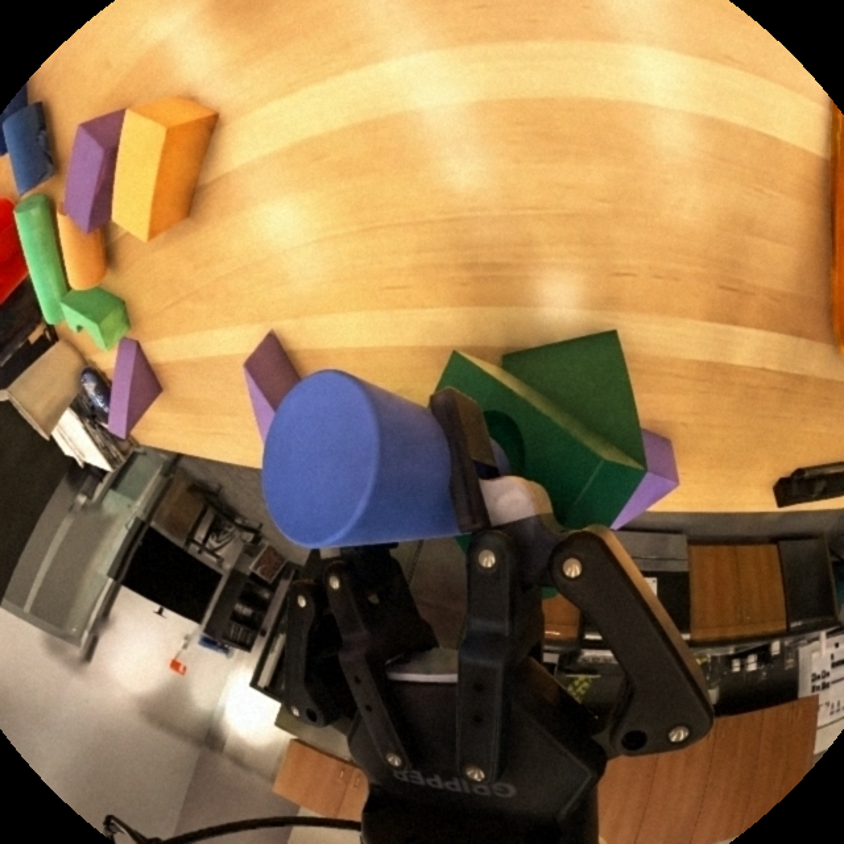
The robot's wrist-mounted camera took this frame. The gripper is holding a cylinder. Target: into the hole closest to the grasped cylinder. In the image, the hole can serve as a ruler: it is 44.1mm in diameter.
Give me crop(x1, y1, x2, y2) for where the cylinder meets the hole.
crop(140, 240, 600, 700)
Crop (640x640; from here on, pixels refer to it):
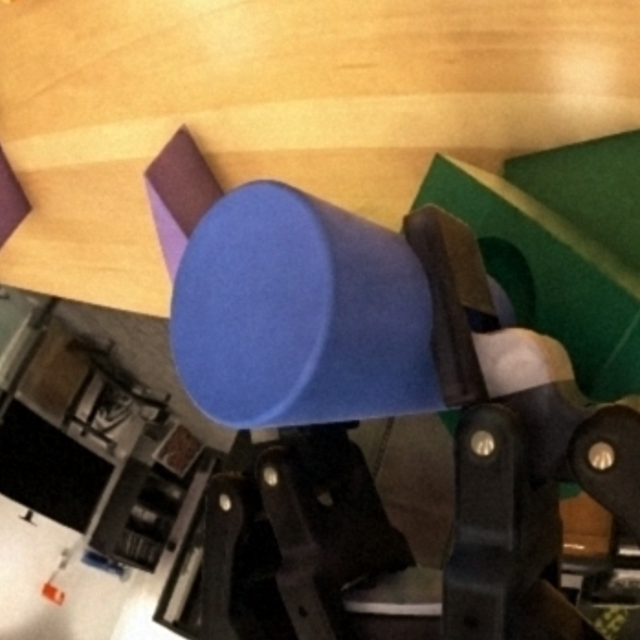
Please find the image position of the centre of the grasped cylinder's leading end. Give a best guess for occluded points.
(450, 336)
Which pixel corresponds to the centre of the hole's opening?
(478, 312)
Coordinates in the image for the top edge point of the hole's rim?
(490, 236)
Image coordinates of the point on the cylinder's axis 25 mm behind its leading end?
(403, 327)
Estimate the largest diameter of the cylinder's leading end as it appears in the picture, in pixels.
144
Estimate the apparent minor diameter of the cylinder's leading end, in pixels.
127
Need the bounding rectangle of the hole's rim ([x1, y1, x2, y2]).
[432, 236, 535, 390]
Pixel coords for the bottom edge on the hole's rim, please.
(465, 388)
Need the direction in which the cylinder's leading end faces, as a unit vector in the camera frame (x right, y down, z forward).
[0.54, 0.22, 0.81]
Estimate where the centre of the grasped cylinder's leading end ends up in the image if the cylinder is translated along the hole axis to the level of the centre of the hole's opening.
(474, 339)
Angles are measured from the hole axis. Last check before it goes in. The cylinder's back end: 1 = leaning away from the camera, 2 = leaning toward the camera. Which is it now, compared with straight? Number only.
2
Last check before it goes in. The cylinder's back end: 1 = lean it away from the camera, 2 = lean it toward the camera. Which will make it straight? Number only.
1
